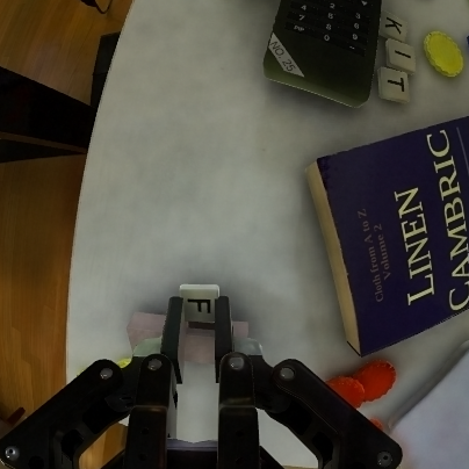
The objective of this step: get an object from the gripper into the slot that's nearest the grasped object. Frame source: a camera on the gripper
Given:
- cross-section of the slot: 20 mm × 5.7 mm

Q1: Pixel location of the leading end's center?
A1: [200, 320]
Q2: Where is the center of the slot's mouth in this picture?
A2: [205, 325]
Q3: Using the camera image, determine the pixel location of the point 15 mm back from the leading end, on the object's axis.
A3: [199, 294]
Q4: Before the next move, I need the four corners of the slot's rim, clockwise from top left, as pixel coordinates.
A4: [188, 320], [223, 323], [222, 330], [185, 327]
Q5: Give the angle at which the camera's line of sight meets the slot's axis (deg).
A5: 48°
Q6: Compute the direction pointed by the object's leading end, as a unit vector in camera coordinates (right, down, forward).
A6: [0.03, 0.97, 0.23]
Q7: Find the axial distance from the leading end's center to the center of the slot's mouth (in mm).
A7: 9 mm
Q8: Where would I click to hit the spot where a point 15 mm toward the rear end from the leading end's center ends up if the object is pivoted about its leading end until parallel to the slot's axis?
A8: [199, 296]
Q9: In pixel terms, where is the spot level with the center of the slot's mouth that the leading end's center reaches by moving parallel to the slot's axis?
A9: [200, 333]
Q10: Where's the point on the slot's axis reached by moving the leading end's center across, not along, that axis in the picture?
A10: [204, 312]
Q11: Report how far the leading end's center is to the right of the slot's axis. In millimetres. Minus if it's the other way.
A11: -2
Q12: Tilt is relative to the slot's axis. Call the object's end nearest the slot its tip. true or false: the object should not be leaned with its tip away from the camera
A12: false
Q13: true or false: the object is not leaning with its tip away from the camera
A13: true
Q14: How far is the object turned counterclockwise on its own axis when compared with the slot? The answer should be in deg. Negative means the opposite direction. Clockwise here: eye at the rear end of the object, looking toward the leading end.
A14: 4
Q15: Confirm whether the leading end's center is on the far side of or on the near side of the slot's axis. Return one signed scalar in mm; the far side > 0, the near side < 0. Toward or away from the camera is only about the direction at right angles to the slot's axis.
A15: -6
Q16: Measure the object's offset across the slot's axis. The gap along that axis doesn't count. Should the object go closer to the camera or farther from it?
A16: Farther
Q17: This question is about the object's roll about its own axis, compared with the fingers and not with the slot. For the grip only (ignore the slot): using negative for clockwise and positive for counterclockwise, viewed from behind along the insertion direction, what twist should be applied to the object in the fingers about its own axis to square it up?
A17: 5°
